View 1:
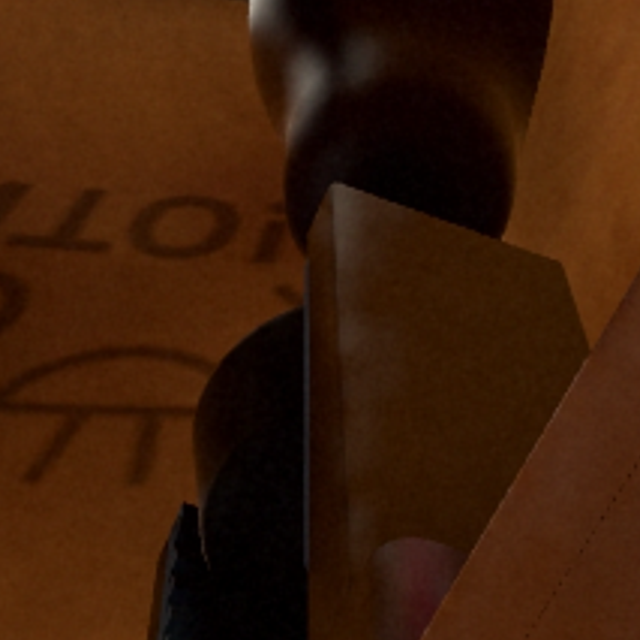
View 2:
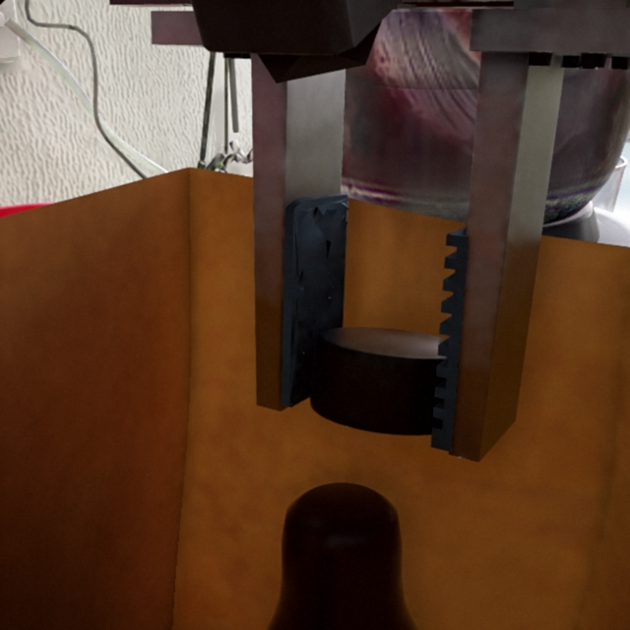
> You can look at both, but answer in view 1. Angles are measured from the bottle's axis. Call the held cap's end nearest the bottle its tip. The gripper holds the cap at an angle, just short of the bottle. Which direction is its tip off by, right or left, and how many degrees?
Left, 12.9 degrees

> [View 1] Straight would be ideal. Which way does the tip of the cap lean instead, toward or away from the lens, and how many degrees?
Toward the lens, 3.8°

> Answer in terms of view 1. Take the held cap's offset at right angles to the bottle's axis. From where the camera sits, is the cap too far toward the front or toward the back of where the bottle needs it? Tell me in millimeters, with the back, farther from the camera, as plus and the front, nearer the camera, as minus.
+10 mm

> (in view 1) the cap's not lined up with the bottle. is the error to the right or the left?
to the left
